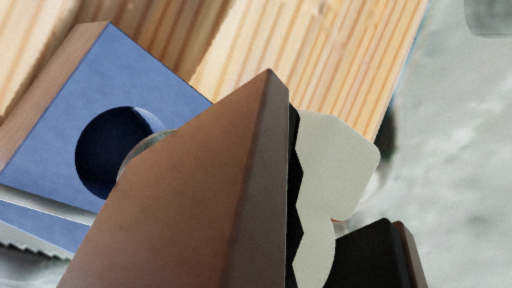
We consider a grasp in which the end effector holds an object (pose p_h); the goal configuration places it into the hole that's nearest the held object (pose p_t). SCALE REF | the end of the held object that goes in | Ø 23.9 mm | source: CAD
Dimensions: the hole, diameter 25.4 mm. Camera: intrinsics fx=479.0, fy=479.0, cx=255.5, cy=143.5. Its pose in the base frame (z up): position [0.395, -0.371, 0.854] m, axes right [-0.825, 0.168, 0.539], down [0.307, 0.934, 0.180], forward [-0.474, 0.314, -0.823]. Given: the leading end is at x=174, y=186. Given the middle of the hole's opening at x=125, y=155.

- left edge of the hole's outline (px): x=74, y=161
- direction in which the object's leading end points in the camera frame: [-0.50, -0.16, 0.85]
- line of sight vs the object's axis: 25°
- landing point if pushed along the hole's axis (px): x=125, y=155
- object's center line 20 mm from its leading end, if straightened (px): x=222, y=216

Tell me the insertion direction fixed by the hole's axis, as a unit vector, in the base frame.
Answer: [0.00, 0.00, -1.00]

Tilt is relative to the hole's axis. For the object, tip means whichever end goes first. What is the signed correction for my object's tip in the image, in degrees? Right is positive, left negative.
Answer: -3°

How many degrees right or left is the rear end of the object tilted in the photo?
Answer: 3° left.

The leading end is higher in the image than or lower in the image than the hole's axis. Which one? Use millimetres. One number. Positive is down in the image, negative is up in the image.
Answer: 0.0

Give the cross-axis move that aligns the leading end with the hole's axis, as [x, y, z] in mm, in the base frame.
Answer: [-0.2, 0.0, 0.0]

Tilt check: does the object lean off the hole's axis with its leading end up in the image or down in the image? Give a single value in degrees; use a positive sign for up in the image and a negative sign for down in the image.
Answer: -1

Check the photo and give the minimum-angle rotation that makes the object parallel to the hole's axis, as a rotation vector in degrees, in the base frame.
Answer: [-2, -2, 0]
